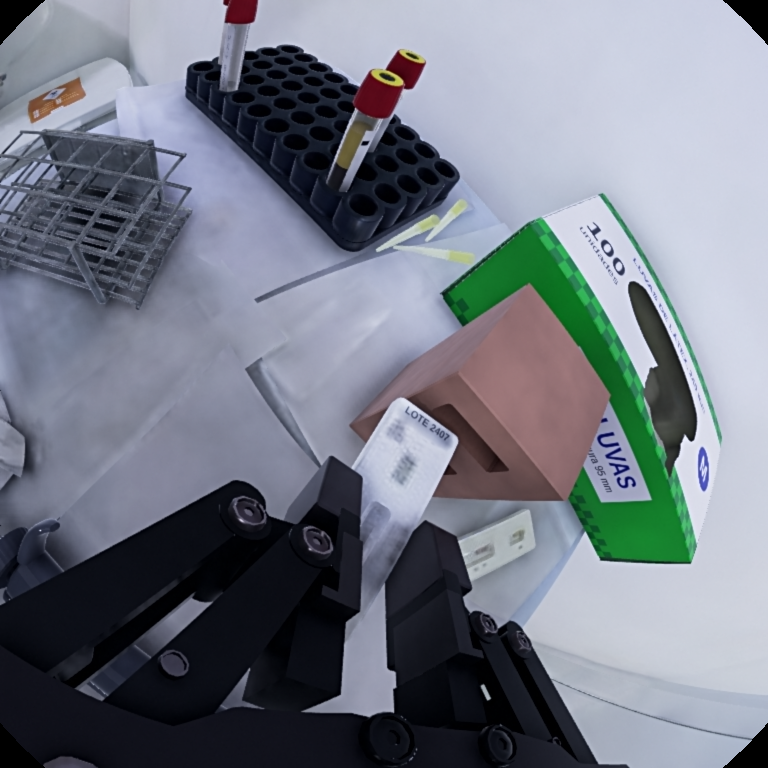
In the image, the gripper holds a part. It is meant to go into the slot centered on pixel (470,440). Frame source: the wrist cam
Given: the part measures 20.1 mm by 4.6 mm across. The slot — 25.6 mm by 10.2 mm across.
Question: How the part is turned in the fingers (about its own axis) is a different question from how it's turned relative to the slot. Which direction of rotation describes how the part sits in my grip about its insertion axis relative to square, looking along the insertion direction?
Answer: Counterclockwise
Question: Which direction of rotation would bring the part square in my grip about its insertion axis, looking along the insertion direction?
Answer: Clockwise
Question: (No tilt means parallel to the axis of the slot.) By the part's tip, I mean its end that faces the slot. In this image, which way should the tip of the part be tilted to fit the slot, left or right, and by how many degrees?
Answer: Right, 10.2 degrees
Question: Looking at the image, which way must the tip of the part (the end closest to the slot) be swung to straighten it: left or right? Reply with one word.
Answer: right
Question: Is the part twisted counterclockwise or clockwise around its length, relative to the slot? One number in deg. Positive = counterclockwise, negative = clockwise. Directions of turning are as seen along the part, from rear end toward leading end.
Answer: 4.3
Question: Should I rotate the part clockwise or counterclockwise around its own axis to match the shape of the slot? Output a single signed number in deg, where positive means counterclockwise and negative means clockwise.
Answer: -4.3
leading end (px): (427, 418)
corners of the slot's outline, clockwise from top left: (429, 410), (450, 402), (510, 471), (487, 472)
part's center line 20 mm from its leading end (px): (391, 484)
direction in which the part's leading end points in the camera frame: [0.48, -0.74, 0.46]
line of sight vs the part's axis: 63.7°
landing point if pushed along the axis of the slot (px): (435, 409)
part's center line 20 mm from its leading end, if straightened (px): (379, 475)
